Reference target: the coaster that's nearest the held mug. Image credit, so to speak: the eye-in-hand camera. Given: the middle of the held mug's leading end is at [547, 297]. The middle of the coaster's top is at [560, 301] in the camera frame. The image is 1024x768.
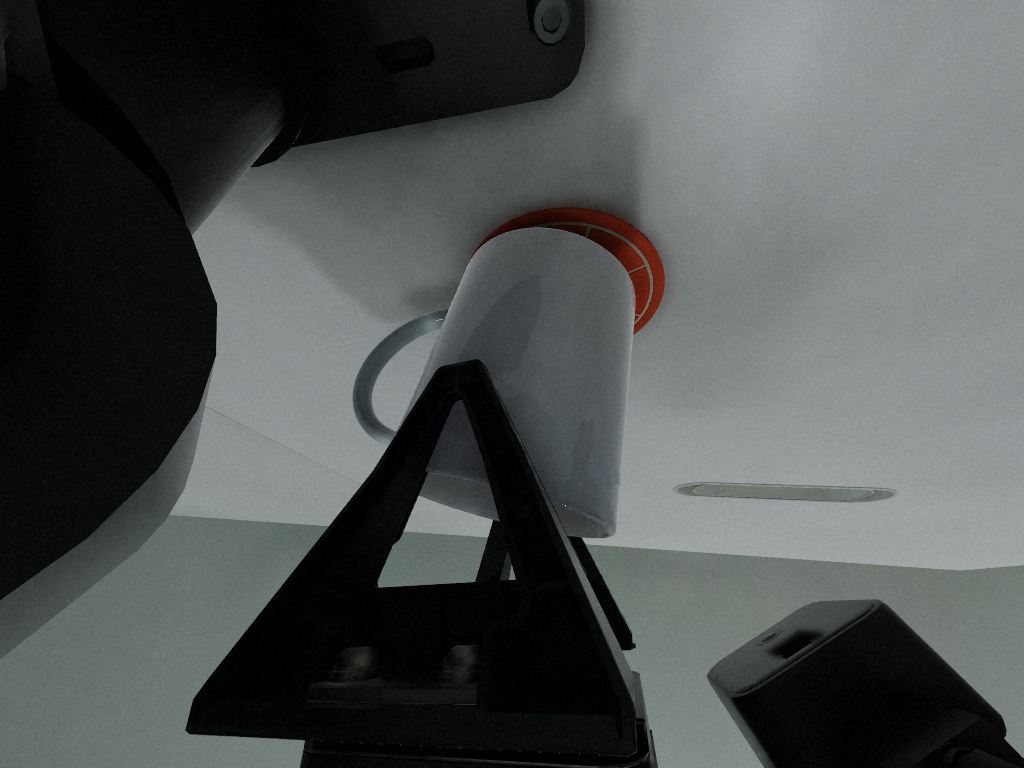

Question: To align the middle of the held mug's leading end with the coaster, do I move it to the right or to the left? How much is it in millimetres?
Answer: right, 6.1 mm

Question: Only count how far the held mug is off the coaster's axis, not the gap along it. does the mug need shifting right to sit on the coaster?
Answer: yes

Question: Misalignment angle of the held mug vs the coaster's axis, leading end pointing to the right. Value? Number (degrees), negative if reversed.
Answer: 9

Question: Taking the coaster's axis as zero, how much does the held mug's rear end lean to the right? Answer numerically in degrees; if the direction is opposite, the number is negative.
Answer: -9

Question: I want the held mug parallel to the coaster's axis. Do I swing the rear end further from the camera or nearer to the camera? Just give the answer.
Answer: nearer

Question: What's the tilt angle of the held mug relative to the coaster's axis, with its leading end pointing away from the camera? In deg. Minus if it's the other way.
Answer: -2

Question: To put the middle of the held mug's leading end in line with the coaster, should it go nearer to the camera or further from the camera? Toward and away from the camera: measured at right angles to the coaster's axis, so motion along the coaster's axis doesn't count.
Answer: further

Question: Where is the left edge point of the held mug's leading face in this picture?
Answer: [469, 287]

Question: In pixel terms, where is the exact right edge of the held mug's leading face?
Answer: [632, 308]

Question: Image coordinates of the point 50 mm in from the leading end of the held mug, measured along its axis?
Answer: [524, 390]

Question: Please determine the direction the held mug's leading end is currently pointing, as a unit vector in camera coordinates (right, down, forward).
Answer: [0.24, -0.86, 0.45]

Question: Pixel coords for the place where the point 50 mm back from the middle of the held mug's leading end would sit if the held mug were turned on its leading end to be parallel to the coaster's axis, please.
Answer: [543, 389]

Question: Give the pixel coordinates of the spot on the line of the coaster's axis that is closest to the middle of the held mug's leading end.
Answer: [559, 316]

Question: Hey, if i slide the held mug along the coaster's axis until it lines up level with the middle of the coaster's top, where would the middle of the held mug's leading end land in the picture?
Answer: [548, 282]

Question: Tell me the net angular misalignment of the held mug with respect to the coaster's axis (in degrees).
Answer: 9°
